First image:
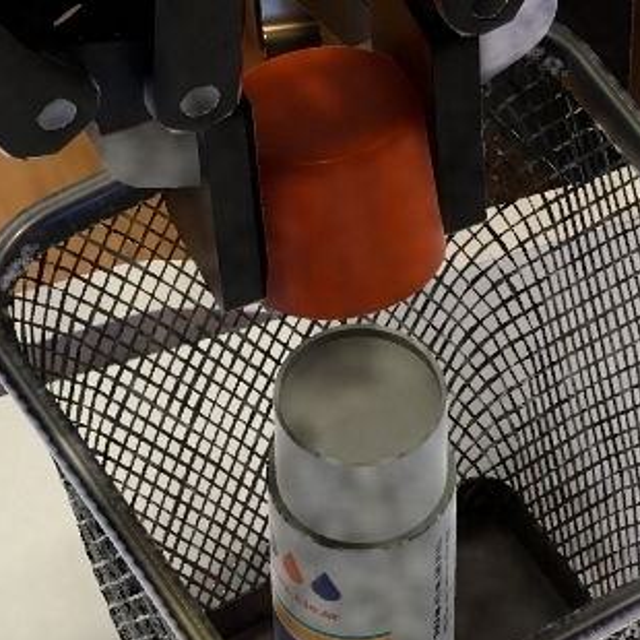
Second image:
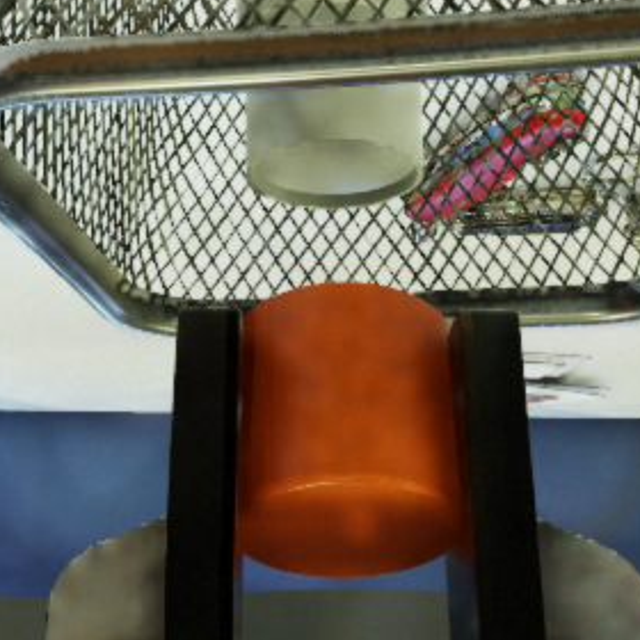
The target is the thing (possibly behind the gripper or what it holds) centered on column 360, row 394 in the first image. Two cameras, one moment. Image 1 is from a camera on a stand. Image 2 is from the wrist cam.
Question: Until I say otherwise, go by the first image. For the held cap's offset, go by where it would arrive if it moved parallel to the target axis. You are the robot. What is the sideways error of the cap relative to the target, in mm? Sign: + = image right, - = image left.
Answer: -2 mm
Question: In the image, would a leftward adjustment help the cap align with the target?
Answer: No
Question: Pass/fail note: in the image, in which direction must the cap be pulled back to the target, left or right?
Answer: Right
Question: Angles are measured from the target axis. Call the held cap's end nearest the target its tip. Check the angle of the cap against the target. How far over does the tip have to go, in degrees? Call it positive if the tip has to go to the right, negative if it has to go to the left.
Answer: -7.2°
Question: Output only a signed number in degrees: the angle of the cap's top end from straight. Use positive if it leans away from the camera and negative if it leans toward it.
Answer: 16.9
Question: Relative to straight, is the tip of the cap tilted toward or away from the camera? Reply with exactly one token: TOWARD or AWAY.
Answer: TOWARD
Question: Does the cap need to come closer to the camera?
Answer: Yes.
